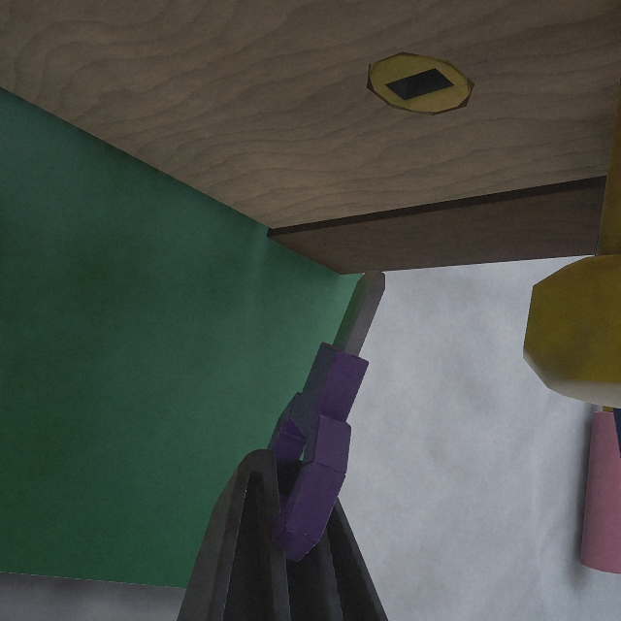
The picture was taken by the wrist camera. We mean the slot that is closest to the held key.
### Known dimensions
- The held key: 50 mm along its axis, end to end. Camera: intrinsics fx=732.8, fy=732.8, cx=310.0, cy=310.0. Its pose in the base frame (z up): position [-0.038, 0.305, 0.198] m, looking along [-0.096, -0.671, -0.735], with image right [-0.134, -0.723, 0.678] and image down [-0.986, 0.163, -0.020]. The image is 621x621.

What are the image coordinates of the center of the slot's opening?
(418, 85)
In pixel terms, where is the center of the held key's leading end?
(376, 271)
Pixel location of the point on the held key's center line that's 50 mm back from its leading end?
(272, 533)
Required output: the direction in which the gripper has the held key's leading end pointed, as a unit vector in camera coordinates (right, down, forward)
[0.37, -0.93, 0.01]
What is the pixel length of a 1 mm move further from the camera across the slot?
3.0
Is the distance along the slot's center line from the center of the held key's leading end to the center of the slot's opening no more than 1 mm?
No
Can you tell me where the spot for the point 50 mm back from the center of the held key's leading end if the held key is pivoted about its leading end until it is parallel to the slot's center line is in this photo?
(311, 558)
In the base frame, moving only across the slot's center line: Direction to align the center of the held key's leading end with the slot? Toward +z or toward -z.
+z
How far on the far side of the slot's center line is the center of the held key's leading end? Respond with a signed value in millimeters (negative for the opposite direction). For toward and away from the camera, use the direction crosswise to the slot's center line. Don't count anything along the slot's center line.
4.8
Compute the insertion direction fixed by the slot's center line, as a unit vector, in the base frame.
[0.88, -0.47, 0.02]
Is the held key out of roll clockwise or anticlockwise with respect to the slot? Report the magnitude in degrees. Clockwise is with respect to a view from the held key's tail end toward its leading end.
Anticlockwise, 30°
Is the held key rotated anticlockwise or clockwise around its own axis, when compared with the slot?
Anticlockwise
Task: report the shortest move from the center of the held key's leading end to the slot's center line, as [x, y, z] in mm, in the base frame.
[1.5, 3.0, 3.4]
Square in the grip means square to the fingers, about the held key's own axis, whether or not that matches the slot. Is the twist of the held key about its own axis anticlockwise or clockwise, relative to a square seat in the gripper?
Anticlockwise
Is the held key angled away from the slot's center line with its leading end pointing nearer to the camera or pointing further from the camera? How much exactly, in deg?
Nearer, 11°
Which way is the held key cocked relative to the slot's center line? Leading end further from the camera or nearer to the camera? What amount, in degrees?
Nearer, 11°
